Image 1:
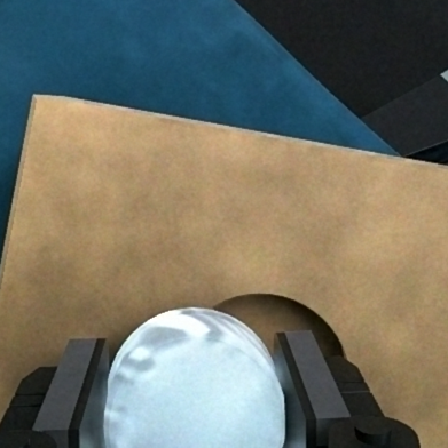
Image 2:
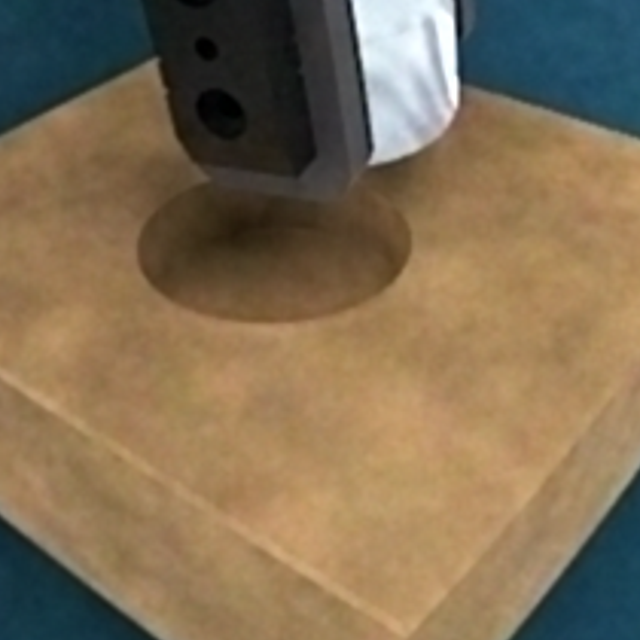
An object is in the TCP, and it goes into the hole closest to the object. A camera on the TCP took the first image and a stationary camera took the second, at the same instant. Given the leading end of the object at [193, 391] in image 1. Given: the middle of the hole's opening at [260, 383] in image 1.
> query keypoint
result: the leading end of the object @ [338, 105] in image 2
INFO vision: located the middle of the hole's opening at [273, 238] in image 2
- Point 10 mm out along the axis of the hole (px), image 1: [261, 401]
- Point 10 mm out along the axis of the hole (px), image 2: [270, 173]
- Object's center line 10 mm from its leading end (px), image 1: [192, 411]
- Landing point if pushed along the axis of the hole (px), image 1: [197, 366]
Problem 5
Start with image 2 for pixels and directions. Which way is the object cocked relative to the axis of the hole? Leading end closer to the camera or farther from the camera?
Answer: Farther
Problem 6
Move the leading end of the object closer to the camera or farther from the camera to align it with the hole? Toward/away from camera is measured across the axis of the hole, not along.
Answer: Closer
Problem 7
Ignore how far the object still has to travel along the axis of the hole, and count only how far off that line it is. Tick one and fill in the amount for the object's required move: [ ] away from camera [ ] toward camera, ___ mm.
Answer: Toward camera, 9.9 mm
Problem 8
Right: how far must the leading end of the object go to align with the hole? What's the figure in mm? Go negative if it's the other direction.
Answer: -9.3
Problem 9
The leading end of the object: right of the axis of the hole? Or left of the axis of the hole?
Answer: Right
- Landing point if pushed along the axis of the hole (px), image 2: [339, 199]
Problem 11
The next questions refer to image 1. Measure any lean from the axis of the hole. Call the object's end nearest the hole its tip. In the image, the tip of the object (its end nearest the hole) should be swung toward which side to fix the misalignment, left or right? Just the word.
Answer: right
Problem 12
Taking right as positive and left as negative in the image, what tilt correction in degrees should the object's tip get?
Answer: 3.6°
